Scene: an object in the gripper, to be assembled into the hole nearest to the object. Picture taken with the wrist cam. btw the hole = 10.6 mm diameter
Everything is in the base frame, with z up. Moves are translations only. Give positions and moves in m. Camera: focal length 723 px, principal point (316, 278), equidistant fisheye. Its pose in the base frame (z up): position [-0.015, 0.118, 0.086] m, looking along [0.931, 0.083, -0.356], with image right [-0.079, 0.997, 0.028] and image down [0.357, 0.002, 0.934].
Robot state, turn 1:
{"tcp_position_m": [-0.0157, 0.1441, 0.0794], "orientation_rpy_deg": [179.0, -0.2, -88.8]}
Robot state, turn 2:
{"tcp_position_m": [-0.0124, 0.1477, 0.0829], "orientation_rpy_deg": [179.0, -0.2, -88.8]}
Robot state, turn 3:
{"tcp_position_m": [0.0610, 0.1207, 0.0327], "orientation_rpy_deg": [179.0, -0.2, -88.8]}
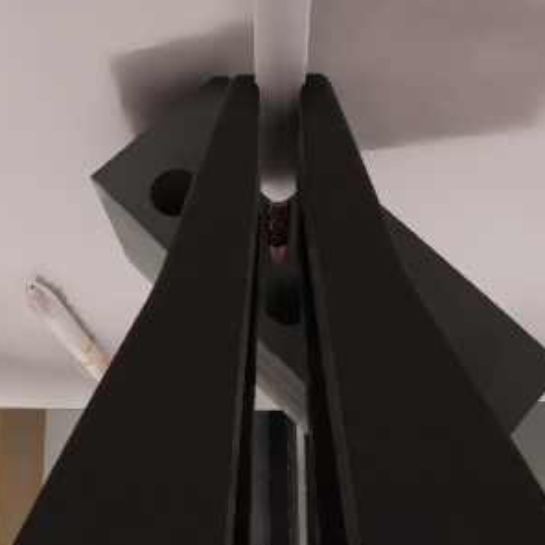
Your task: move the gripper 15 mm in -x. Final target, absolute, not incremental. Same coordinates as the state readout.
[0.0460, 0.1207, 0.0327]
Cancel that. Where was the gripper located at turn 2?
[-0.0124, 0.1477, 0.0829]
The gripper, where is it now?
[0.0610, 0.1207, 0.0327]
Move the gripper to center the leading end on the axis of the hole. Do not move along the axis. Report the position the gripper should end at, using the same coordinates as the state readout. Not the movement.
[0.0610, 0.1232, 0.0348]
